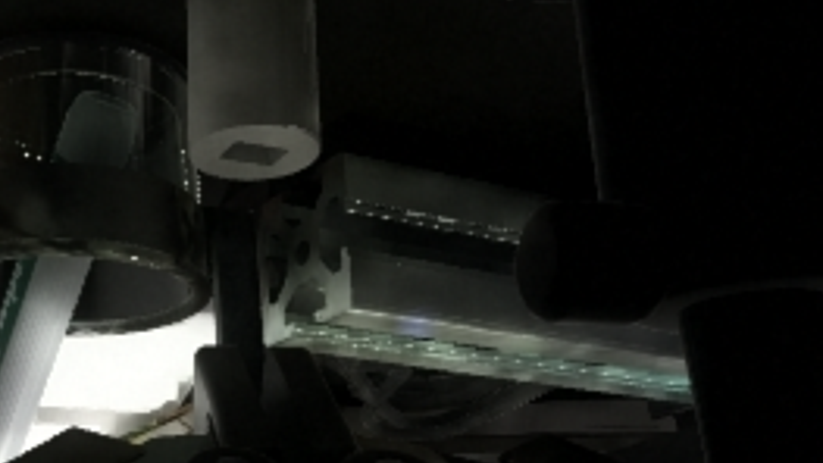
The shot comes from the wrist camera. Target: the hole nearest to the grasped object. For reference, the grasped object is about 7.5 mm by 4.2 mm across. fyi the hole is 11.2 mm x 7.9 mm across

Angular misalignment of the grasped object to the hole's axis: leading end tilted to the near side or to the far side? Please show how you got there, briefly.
If it were straight, the grasped object would be seen about 68° from end-on
It's seen about 55° from end-on
Its tail end leans 68 - 55 = 13° to the near side, so its leading end points to the far side
So: far side
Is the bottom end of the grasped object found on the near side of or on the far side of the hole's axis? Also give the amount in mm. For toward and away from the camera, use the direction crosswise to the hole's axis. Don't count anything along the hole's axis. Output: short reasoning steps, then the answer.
Leading end at (231, 214), hole at (253, 154)
Gap along the axis ≈ 13.7 mm
Pushed straight in, it lands at (230, 146)
Its miss has a component of 8.9 px to the near side
Scale that way ≈ 2.28 px/mm
Offset = 8.9 / 2.28 = 3.9 mm
So: near side, 3.9 mm
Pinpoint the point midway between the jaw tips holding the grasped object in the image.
(247, 397)
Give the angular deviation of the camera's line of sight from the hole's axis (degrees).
65 deg
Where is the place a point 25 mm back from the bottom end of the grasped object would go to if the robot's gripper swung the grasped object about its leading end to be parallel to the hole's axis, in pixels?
(234, 346)
